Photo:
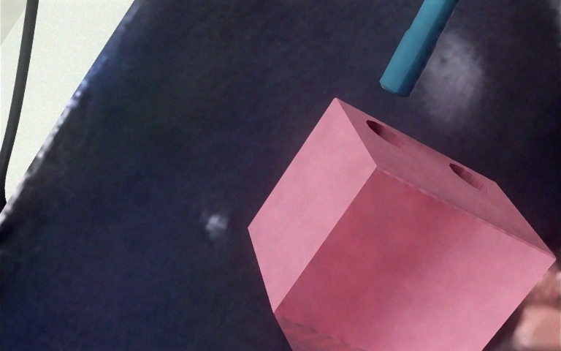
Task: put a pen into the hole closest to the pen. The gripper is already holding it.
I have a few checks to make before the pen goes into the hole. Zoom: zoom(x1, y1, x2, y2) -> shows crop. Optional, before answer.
zoom(240, 0, 480, 240)
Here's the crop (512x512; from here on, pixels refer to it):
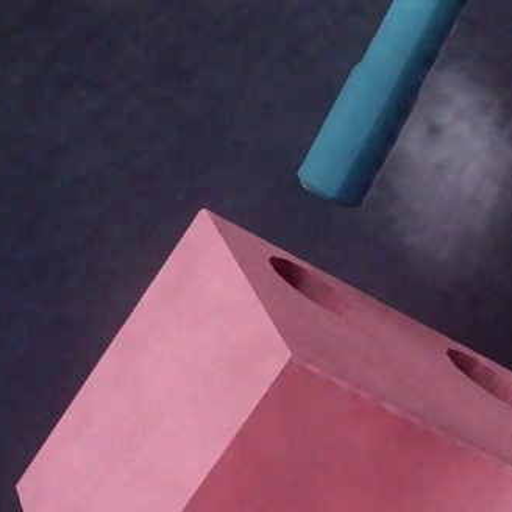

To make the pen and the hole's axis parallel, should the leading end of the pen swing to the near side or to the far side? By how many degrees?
7° to the far side

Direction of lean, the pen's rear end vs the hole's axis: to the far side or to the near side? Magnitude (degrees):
7° to the far side

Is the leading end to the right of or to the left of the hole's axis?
left

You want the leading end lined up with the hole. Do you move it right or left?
right

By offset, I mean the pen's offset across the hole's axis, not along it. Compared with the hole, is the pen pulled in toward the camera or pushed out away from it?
Pushed out
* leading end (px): [325, 197]
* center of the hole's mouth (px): [311, 286]
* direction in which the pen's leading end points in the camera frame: [-0.45, 0.87, 0.19]
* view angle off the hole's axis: 77°
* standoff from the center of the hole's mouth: 10.8 mm
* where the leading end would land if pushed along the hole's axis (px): [285, 255]
